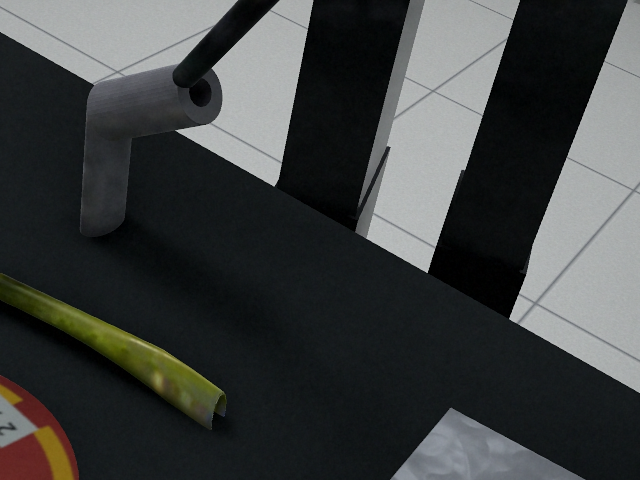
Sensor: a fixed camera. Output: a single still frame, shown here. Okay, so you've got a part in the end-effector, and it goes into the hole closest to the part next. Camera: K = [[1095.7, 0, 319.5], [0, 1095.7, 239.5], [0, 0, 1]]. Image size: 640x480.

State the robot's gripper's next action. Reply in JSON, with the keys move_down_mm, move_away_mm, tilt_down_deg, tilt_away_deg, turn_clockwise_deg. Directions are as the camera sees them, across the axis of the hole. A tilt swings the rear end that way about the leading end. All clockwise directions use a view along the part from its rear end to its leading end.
{"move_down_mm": 4.5, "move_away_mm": 8.0, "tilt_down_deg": 19, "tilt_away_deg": 14, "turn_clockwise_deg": 0}
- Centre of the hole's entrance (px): (200, 92)
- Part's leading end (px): (182, 79)
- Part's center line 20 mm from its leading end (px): (214, 45)
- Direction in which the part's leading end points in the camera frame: [-0.52, 0.32, 0.79]
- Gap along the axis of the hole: 2 mm
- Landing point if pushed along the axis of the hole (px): (177, 80)
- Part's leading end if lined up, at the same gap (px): (205, 91)
